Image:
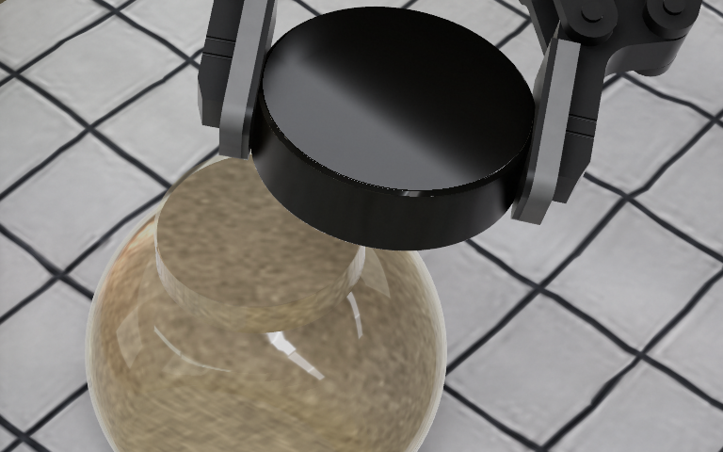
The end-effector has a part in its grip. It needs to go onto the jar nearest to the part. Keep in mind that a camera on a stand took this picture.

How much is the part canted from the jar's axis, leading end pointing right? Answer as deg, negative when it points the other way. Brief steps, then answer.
Leading end at [386, 151]
10 mm back along its center line: [393, 119]
If it were straight, that would be at [387, 120]
The difference has a component of 6.0 px right
At about 4.43 px/mm, that's 6.0 / 4.43 = 1.4 mm
Its top leans asin(1.4 / 10) = 8° that way, so its leading end points left
So: -8

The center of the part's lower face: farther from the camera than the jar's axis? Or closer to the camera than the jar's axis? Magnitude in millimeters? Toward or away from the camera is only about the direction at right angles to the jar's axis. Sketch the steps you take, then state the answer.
Leading end at [386, 151], jar at [259, 224]
Gap along the axis ≈ 33.9 mm
Pushed straight on, it lands at [385, 247]
Its miss has a component of 26.4 px closer to the camera
Scale that way ≈ 3.07 px/mm
Offset = 26.4 / 3.07 = 8.6 mm
So: 8.6 mm closer

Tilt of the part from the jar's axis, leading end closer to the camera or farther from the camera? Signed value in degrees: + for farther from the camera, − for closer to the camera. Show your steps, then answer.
If it were straight, the part would be seen about 44° from end-on
It's seen about 47° from end-on
Its top leans 47 - 44 = 3° farther from the camera, so its leading end points closer to the camera
So: -3

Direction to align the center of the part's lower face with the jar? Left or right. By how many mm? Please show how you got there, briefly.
Leading end at [386, 151], jar at [259, 224]
Gap along the axis ≈ 33.9 mm
Pushed straight on, it lands at [385, 247]
Its miss has a component of 125.3 px right
Scale that way ≈ 4.07 px/mm
Offset = 125.3 / 4.07 = 30.8 mm
So: 30.8 mm left

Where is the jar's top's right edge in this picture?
[365, 221]

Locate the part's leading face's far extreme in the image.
[380, 61]

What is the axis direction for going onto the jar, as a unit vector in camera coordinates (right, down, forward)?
[0.00, 0.66, 0.75]
